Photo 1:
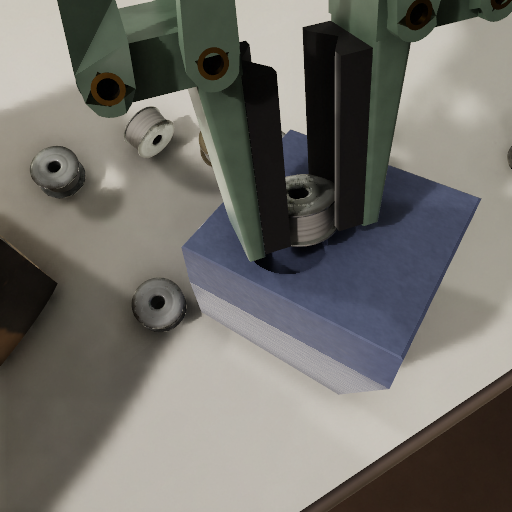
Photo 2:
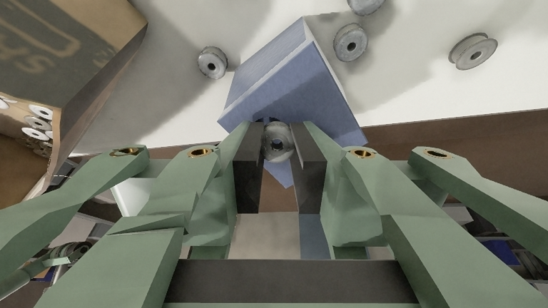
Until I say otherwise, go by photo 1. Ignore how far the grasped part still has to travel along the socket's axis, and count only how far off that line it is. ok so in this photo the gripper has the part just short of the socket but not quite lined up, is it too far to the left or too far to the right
too far to the right
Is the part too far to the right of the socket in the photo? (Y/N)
Y
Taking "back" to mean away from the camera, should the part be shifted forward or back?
forward
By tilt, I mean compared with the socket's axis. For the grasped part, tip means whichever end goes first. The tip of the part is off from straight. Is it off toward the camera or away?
toward
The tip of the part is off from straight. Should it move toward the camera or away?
away
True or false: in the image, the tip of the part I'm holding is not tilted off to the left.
True
